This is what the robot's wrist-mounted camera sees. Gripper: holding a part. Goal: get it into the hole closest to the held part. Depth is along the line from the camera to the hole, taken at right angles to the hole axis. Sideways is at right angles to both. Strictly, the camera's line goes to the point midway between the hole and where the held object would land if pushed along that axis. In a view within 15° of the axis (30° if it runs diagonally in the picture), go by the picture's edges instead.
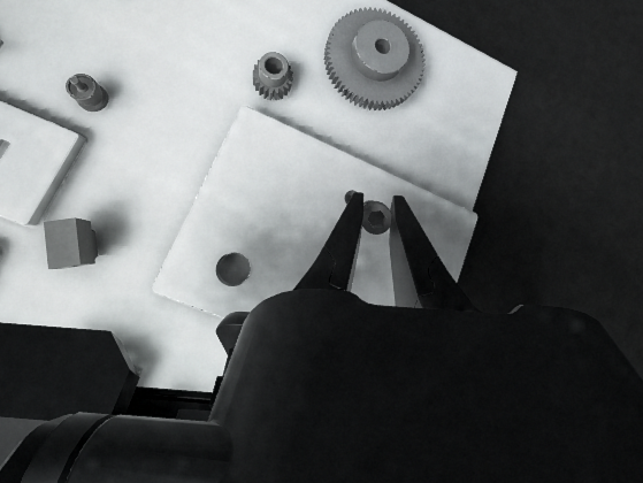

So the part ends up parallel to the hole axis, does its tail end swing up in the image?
Yes
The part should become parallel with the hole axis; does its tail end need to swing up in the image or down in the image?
Up
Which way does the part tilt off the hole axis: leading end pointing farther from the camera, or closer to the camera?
Farther
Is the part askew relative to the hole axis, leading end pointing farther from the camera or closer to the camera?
Farther
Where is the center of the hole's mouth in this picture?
(352, 198)
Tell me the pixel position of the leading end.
(370, 208)
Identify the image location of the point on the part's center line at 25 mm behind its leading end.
(376, 217)
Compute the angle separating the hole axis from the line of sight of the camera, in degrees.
17°
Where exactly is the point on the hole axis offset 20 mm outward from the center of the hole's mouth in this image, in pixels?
(362, 192)
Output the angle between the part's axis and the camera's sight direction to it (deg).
11°
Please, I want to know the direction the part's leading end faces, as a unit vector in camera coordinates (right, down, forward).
[-0.02, -0.15, 0.99]
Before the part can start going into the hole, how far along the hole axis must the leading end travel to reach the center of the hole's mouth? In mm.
30 mm
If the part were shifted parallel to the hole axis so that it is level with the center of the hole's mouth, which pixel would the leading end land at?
(353, 215)
